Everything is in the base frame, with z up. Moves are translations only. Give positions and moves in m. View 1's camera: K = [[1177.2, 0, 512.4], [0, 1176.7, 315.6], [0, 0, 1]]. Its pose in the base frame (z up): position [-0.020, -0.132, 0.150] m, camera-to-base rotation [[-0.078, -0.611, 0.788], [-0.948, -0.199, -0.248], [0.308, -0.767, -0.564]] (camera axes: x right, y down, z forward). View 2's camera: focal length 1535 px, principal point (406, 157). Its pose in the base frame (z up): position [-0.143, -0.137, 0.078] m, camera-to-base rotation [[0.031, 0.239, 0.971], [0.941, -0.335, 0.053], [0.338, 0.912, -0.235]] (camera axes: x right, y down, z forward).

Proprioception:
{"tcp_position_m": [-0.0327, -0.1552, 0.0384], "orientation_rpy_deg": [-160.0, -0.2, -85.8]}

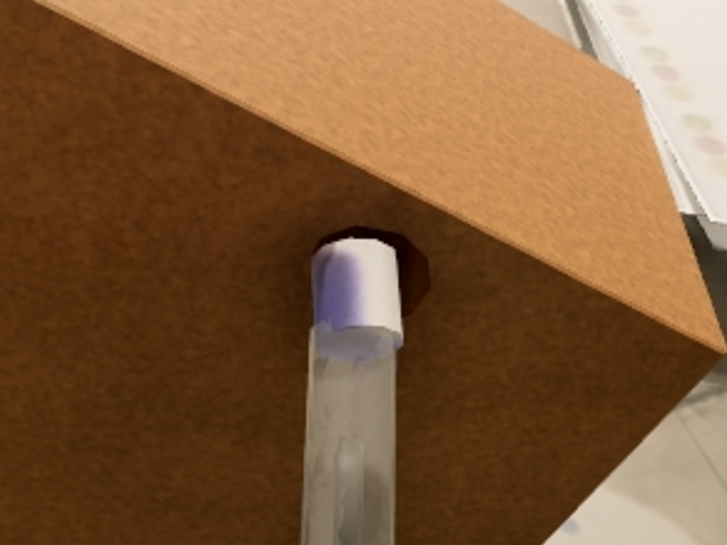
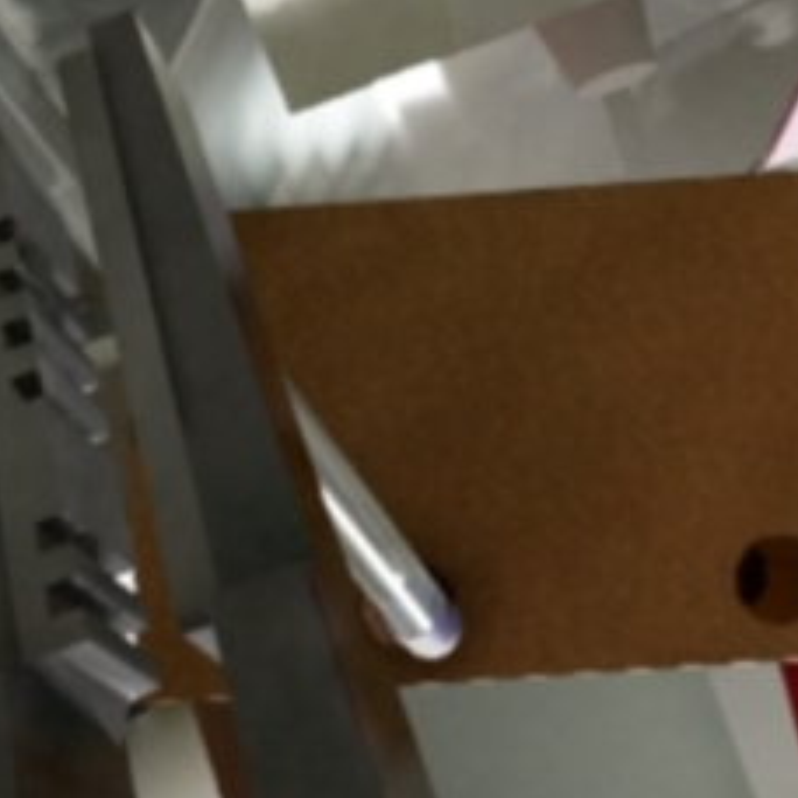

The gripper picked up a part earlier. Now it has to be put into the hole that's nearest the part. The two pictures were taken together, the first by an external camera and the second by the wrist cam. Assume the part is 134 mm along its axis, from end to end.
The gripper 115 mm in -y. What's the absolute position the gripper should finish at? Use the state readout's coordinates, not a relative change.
[-0.0327, -0.2702, 0.0384]

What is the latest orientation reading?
[-160.0, -0.2, -85.8]

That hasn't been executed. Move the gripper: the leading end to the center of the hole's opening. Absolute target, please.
[-0.0301, -0.1573, 0.0346]
